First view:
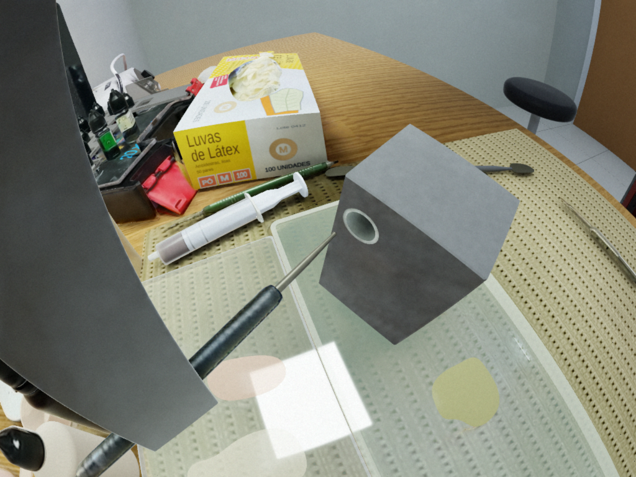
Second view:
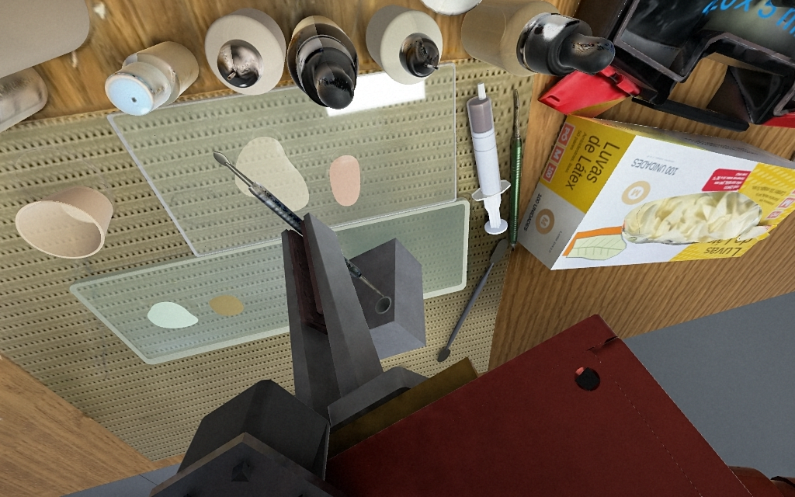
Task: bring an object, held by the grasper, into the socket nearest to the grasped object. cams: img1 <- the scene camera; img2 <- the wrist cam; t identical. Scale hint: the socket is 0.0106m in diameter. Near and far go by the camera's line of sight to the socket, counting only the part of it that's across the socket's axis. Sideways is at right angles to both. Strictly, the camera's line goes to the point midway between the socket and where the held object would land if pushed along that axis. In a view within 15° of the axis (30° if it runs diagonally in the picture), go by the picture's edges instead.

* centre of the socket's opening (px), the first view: (360, 226)
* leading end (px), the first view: (336, 232)
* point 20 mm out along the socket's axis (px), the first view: (315, 271)
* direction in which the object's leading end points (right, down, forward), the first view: [0.65, -0.62, 0.44]
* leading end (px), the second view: (383, 296)
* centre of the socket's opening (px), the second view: (383, 305)
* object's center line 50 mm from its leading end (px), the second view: (329, 250)
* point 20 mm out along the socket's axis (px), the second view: (363, 289)
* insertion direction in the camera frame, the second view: [0.56, 0.57, 0.60]
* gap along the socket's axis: 5.6 mm
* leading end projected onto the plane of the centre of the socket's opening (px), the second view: (388, 300)
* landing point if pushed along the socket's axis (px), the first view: (347, 221)
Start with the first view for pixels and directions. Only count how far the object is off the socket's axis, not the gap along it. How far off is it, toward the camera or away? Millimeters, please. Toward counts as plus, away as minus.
-2.8 mm
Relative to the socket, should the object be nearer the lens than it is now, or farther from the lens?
Nearer
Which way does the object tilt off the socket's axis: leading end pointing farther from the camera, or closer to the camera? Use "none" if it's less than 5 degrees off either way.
none
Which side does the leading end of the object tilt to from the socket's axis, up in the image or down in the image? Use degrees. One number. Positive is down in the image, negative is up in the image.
-1
